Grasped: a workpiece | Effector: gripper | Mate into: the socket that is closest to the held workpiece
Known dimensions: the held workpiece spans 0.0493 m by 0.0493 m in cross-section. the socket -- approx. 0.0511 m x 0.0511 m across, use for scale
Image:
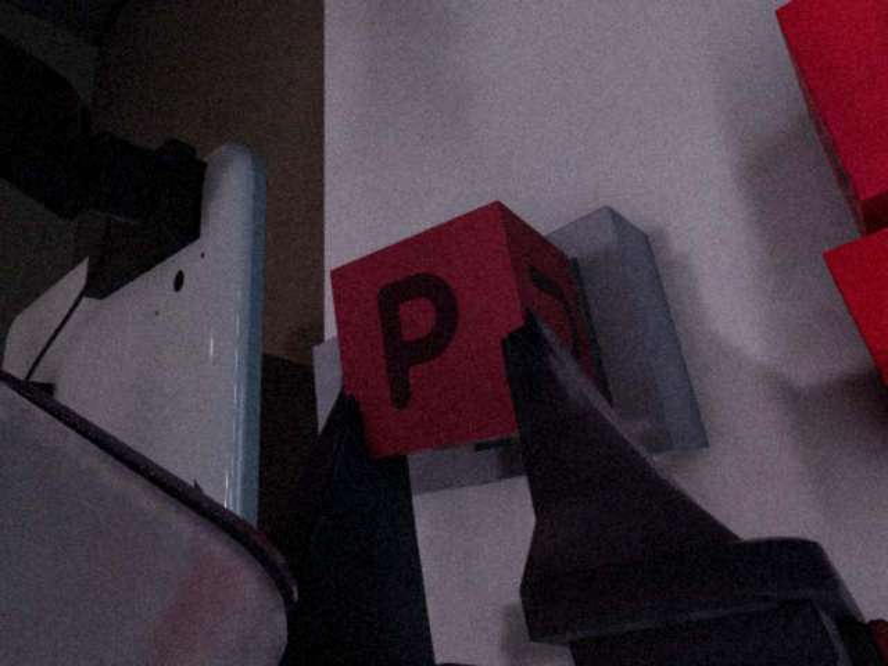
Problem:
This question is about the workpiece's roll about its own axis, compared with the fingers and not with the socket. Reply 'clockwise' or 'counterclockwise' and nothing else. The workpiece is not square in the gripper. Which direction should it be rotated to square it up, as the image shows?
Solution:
counterclockwise
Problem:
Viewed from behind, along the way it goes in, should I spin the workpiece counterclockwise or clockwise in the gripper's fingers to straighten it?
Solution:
counterclockwise
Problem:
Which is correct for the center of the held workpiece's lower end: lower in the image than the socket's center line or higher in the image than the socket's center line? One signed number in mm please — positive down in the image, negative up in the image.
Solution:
-0.2
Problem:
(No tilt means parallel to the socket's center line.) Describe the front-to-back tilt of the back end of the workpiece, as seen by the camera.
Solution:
Leaning toward the camera
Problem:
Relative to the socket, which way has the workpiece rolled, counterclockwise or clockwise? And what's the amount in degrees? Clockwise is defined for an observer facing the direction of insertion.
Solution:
clockwise, 1°
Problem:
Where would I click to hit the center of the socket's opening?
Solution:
[523, 358]
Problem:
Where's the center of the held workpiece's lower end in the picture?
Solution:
[508, 355]
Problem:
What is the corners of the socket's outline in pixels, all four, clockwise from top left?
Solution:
[451, 310], [576, 256], [616, 421], [473, 452]
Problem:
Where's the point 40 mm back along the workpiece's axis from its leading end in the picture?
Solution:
[442, 341]
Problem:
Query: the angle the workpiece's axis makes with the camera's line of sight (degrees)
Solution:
24°
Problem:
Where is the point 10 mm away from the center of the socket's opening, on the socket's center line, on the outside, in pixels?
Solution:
[505, 355]
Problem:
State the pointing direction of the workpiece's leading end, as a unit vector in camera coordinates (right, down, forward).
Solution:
[0.51, 0.12, 0.85]
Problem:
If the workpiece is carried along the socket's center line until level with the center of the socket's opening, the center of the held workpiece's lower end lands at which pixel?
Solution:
[525, 358]
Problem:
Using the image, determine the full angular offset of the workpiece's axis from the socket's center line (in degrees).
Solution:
11°
